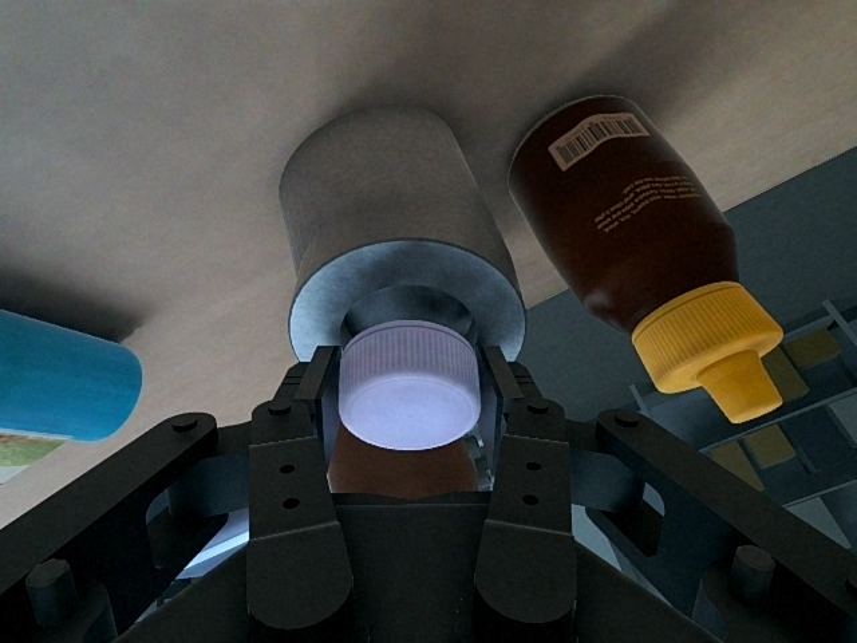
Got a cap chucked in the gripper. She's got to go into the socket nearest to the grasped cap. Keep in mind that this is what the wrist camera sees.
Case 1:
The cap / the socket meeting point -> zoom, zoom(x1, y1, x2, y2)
zoom(300, 240, 520, 460)
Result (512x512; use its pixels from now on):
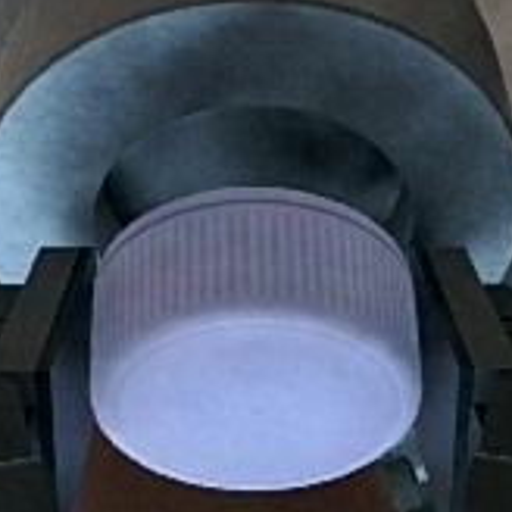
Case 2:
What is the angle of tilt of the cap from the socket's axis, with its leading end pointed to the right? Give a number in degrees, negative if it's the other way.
1
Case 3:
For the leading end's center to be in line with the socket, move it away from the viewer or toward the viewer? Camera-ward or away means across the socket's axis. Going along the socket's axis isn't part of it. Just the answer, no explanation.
Toward
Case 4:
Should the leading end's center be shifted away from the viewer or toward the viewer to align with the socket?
Toward
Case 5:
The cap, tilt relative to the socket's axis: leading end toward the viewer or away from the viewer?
Toward
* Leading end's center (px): (253, 289)
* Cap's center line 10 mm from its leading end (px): (254, 351)
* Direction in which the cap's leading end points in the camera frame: [-0.03, -0.73, 0.69]
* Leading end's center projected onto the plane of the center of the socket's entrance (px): (253, 255)
